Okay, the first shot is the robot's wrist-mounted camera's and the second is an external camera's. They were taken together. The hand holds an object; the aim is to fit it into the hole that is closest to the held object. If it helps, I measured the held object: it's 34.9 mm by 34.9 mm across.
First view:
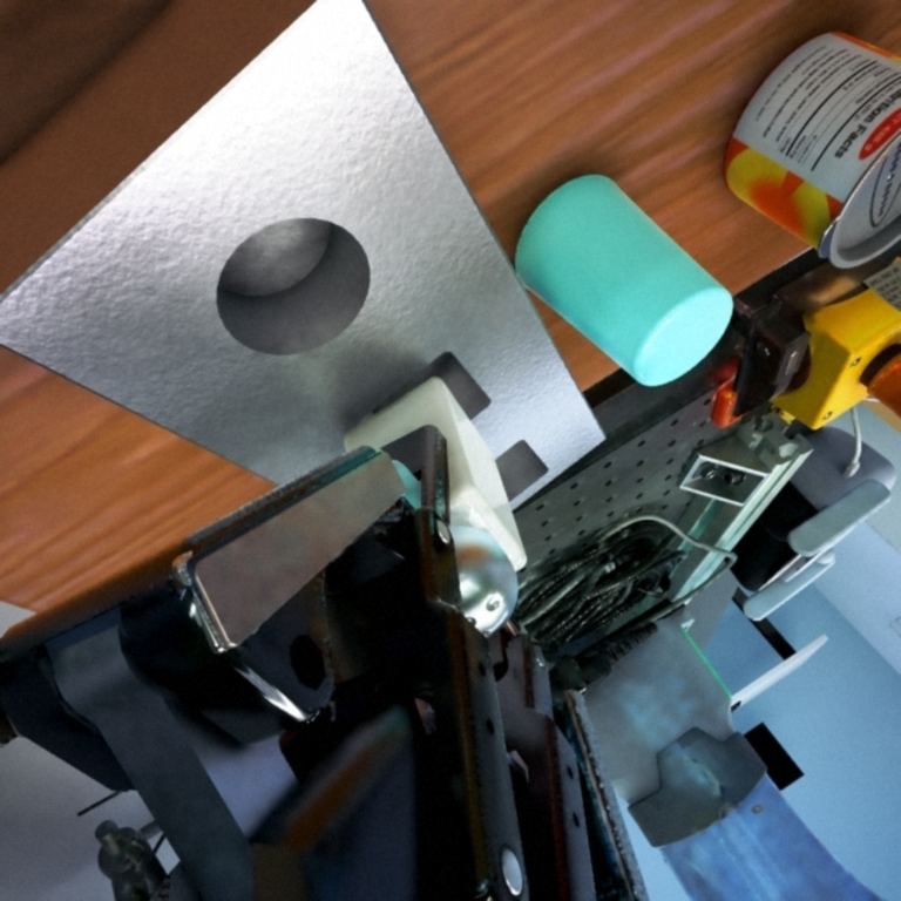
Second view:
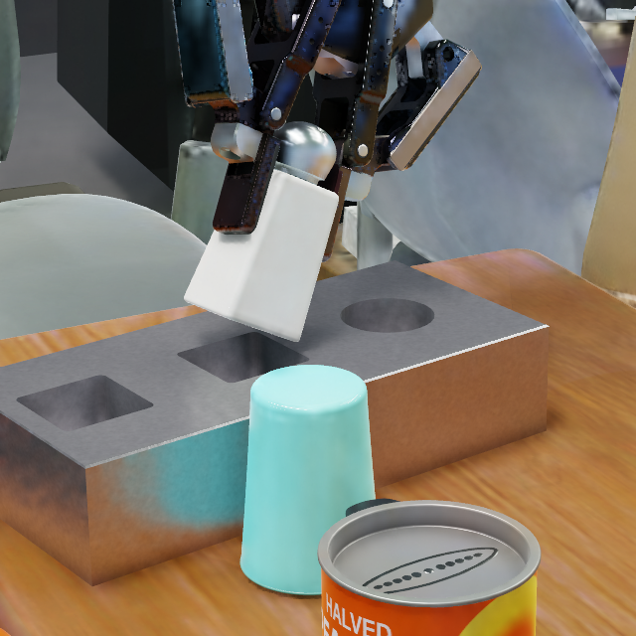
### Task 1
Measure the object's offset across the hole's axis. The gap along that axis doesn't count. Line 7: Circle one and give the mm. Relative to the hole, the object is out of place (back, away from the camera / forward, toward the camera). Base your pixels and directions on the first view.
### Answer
Forward, toward the camera, 2.9 mm

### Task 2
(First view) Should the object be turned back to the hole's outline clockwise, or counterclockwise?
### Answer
counterclockwise

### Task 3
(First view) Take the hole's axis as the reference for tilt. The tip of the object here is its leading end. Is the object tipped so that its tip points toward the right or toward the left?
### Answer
Its tip points toward the right.

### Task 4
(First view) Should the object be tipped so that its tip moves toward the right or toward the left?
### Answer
Its tip should move toward the left.

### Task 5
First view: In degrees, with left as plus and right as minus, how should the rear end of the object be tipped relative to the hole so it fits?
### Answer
-7.5°

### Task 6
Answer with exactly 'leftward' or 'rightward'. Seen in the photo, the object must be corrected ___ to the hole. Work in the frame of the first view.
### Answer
rightward

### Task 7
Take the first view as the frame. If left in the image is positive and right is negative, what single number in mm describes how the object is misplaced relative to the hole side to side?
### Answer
+7.7 mm

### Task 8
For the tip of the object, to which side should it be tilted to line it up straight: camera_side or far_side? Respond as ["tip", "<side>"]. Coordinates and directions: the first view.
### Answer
["tip", "camera_side"]
